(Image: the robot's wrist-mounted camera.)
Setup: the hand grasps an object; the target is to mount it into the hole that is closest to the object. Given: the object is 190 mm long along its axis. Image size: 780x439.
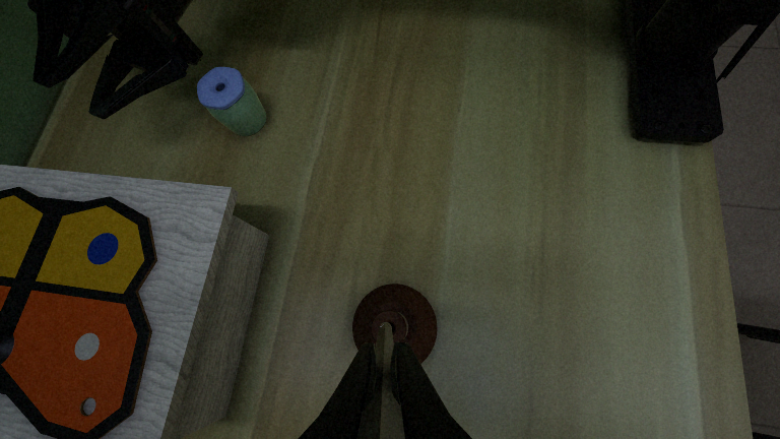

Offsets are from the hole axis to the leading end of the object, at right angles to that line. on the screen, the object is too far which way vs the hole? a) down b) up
b
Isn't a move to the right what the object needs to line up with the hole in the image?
No
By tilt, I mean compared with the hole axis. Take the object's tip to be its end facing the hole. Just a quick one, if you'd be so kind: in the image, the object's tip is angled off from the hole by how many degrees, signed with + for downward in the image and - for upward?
-5°
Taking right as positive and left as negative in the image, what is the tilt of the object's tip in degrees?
-5°
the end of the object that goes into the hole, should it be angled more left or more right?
right
